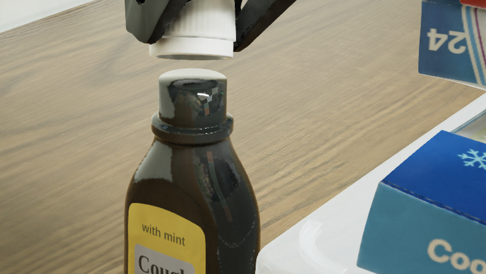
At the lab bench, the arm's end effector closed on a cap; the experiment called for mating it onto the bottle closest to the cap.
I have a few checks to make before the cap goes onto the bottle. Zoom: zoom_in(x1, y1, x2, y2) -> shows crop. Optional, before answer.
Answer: zoom_in(120, 0, 250, 130)
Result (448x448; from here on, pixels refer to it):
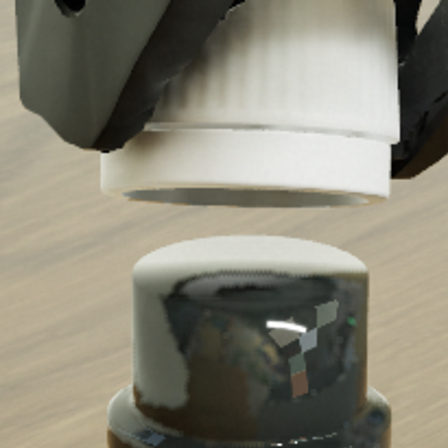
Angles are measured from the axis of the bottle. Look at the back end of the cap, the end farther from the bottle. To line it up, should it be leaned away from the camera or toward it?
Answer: Toward it
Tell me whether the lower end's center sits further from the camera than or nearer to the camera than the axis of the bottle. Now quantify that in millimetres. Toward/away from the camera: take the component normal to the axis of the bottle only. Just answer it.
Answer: 1 mm nearer
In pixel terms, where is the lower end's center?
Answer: [244, 198]
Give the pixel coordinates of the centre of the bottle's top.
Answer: [250, 273]
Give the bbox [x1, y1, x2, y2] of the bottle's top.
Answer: [132, 235, 368, 313]
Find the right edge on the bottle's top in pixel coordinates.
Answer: [370, 274]
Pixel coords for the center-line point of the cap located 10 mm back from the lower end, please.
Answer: [247, 98]
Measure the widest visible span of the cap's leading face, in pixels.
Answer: 287
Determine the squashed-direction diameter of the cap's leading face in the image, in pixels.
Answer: 21
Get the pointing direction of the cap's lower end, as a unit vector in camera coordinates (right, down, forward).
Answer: [-0.03, 1.00, -0.02]
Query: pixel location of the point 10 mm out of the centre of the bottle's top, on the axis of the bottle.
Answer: [251, 179]
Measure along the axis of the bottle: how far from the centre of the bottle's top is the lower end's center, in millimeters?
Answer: 8 mm
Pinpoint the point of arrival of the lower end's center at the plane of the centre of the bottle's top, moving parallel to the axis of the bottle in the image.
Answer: [244, 275]
